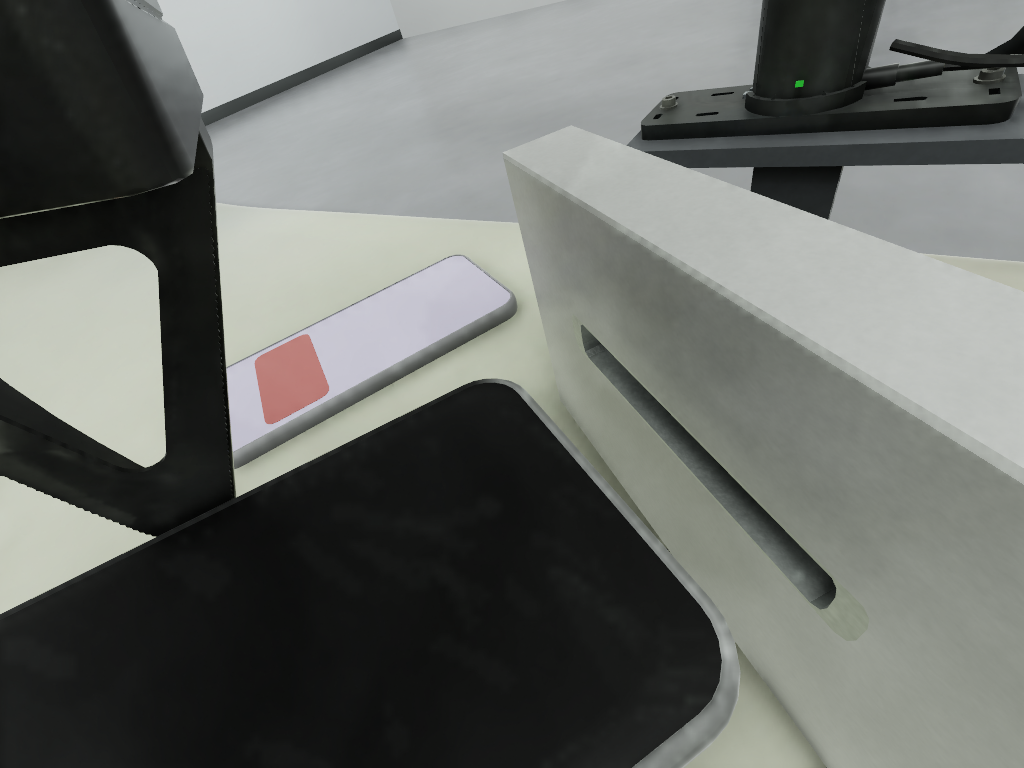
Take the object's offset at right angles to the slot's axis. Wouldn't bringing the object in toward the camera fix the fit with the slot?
No
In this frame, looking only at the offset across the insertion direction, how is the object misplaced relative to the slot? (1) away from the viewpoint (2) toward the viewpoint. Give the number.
2
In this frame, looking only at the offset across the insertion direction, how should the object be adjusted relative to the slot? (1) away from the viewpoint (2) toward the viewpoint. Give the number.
1
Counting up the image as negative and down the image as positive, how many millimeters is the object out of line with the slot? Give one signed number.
+3 mm
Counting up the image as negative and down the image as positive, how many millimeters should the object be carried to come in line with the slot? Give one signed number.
-3 mm
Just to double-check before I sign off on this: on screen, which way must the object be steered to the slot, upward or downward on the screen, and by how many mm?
Upward, 3 mm
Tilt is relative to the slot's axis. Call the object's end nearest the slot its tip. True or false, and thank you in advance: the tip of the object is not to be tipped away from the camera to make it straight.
True
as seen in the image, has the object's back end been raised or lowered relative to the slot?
it's been lowered.
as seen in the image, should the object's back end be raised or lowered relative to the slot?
it should be raised.
